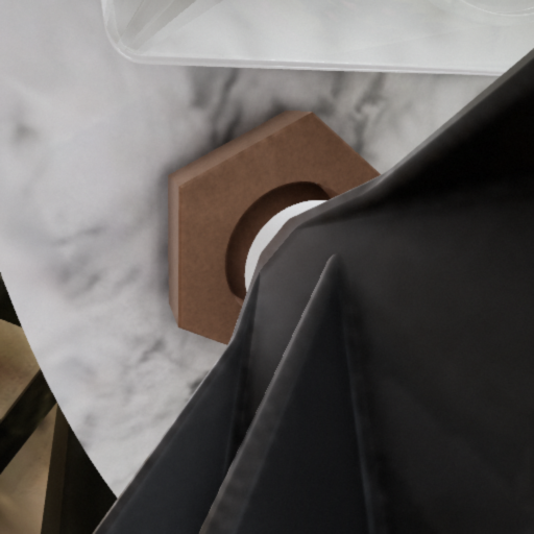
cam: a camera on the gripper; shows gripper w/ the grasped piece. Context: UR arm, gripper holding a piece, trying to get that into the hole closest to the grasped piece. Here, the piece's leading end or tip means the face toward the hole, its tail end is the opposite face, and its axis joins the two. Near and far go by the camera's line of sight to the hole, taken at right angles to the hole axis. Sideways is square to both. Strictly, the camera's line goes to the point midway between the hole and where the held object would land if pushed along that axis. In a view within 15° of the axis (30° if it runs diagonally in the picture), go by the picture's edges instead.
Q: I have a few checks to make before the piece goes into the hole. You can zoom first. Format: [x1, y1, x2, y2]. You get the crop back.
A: [140, 120, 380, 360]
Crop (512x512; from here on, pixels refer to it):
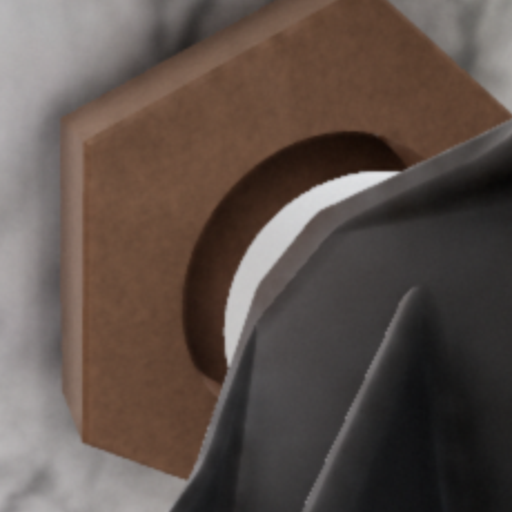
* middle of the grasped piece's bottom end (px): (368, 321)
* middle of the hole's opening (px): (331, 288)
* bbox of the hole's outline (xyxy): [182, 131, 462, 425]
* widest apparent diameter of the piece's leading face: 298 px
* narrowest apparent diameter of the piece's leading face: 269 px
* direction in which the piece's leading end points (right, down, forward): [-0.23, -0.23, 0.94]
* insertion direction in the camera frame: [-0.40, -0.37, 0.84]
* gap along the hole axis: 11.5 mm
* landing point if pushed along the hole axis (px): (332, 293)
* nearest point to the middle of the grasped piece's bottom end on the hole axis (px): (367, 316)

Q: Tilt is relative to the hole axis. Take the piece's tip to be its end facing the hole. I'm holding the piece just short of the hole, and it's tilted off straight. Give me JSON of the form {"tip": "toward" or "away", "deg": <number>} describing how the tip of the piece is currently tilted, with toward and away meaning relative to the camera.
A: {"tip": "away", "deg": 14}

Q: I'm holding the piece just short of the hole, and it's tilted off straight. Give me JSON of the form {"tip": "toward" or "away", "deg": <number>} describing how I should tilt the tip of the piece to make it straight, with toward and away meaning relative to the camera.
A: {"tip": "toward", "deg": 14}

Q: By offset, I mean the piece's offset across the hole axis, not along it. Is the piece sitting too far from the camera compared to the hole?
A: Yes

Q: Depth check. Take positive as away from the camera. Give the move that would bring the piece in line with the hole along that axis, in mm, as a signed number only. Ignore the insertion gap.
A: -0.7
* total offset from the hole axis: 0.9 mm
